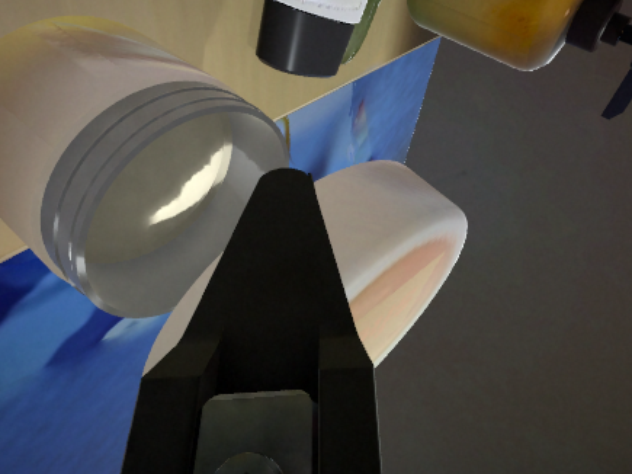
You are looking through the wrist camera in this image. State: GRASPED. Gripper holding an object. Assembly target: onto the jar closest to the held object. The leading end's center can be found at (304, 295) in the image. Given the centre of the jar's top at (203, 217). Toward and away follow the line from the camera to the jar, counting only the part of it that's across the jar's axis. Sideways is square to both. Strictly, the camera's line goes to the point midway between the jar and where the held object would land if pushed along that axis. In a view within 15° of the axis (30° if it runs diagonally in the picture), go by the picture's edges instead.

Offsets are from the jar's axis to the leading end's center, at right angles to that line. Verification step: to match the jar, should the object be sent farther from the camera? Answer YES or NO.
YES
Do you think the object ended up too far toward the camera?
Yes
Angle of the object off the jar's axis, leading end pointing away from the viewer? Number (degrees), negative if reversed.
0.4
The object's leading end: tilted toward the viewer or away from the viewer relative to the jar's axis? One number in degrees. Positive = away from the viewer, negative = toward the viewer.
0.4
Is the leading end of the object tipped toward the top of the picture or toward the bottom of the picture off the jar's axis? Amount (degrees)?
7.9 degrees up
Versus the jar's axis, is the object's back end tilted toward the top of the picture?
No
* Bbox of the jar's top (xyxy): [76, 106, 289, 317]
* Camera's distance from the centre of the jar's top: 12.2 cm
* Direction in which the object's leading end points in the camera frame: [-0.70, -0.61, 0.37]
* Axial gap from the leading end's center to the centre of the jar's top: 38.2 mm
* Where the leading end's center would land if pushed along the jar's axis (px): (187, 204)
